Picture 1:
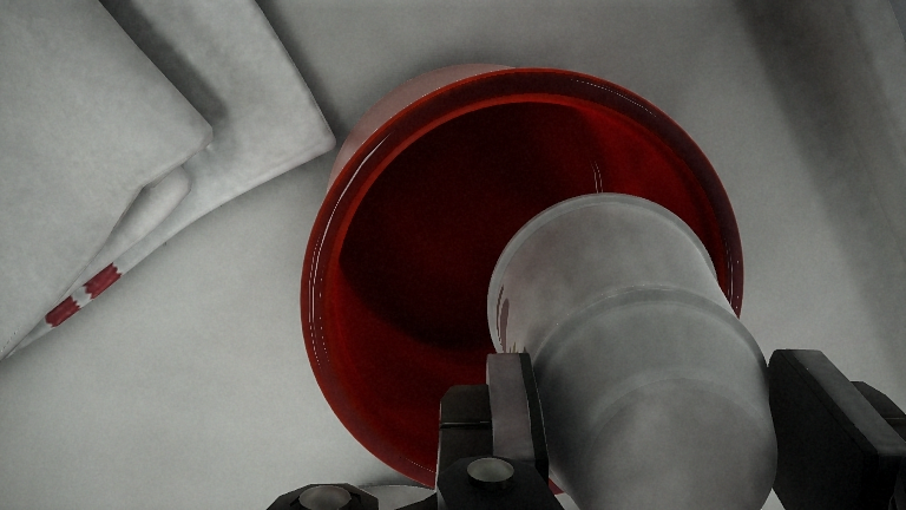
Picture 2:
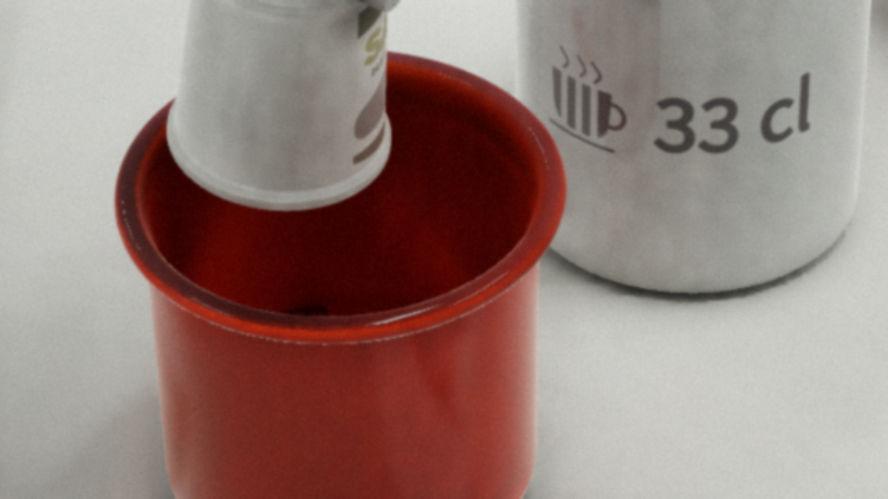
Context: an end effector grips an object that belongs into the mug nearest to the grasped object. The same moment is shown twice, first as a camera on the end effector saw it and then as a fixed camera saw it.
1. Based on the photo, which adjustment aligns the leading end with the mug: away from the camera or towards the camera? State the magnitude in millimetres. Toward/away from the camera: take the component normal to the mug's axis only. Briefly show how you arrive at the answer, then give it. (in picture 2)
Picture 2: leading end at (278, 137), mug at (341, 182)
Picture 1: leading end at (601, 304), mug at (525, 298)
Let g be the gap along the axis, d the offset away from picture 2's camera, and s the offset to the right in picture 2
s ≈ -12.1 mm
In picture 2 it looks 9.8 mm out along the axis: 0.78 g + 0.62 d + 0.01 s = 9.8
In picture 1 it looks 9.3 mm out along the axis: 0.36 g + 0.93 d - 0.02 s = 9.3
Solving: g = 7.2 mm, d = 7.0 mm
=> 7.0 mm towards
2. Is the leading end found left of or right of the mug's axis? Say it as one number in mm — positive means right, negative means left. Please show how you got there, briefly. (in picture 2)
Leading end at (278, 137), mug at (341, 182)
Gap along the axis ≈ 7.1 mm
Pushed straight in, it lands at (280, 165)
Its miss has a component of 59.3 px left
Scale that way ≈ 4.9 px/mm
Offset = 59.3 / 4.9 = 12.1 mm
=> -12.1
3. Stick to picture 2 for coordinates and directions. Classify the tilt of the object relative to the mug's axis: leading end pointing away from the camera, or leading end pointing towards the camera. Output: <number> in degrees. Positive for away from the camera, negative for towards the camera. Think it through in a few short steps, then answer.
Leading end at (278, 137)
30 mm back along its center line: (287, 22)
If it were straight, that would be at (270, 18)
The difference has a component of 4.3 px towards the camera
At about 2.97 px/mm, that's 4.3 / 2.97 = 1.4 mm
Its rear end leans asin(1.4 / 30) = 3° that way, so its leading end points away from the camera
=> 3
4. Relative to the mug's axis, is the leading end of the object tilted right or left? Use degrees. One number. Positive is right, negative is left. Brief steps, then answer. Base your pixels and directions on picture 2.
Leading end at (278, 137)
30 mm back along its center line: (287, 22)
If it were straight, that would be at (270, 18)
The difference has a component of 16.6 px right
At about 5.06 px/mm, that's 16.6 / 5.06 = 3.3 mm
Its rear end leans asin(3.3 / 30) = 6° that way, so its leading end points left
=> -6
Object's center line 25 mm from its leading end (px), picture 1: (622, 350)
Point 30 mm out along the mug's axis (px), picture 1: (559, 349)
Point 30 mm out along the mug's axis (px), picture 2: (334, 64)
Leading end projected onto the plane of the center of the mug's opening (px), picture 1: (592, 293)
